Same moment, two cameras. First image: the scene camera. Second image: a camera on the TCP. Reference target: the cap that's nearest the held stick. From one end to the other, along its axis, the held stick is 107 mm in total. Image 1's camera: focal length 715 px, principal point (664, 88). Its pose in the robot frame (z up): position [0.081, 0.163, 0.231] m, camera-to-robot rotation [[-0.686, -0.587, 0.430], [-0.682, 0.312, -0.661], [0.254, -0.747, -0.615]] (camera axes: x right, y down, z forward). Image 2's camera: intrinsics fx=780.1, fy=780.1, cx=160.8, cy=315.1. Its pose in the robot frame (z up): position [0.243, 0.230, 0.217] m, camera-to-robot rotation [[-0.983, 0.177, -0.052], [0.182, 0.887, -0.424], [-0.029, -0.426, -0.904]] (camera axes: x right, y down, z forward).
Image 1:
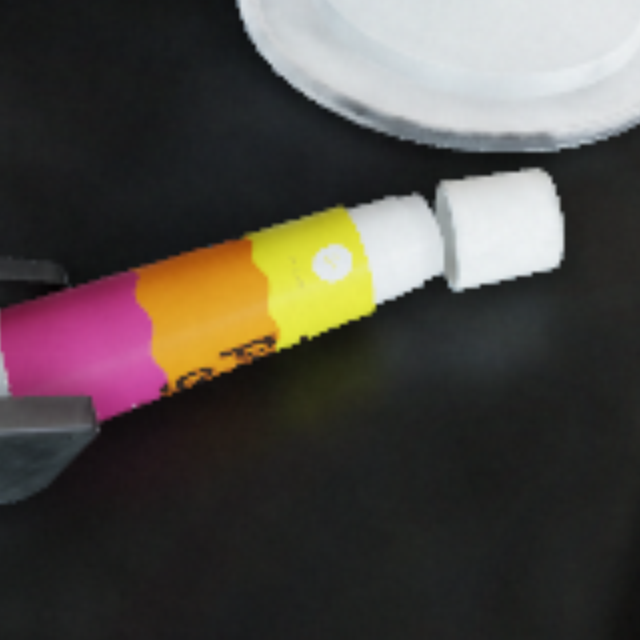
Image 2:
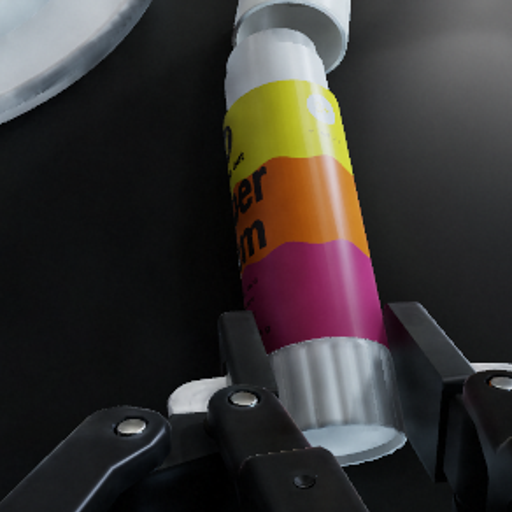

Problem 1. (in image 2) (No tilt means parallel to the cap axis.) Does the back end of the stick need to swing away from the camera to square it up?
Yes

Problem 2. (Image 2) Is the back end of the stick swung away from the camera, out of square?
No

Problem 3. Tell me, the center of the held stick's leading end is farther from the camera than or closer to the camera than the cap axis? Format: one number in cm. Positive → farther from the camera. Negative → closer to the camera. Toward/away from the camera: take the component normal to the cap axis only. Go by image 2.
+0.26

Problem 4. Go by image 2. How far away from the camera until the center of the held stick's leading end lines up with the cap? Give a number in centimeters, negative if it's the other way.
-0.26

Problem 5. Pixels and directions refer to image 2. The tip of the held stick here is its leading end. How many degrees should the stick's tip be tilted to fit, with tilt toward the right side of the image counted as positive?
13°
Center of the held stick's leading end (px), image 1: (427, 233)
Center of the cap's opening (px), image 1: (446, 236)
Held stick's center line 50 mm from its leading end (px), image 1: (229, 303)
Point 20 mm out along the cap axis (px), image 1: (370, 250)
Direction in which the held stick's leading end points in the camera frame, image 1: [0.75, -0.21, 0.62]
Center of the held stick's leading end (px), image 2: (271, 62)
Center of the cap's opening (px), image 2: (288, 44)
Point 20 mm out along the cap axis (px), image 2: (280, 102)
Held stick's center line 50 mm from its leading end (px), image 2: (296, 217)
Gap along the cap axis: 0.44 cm
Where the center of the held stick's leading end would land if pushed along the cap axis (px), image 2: (272, 49)
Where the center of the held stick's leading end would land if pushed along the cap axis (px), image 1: (442, 231)
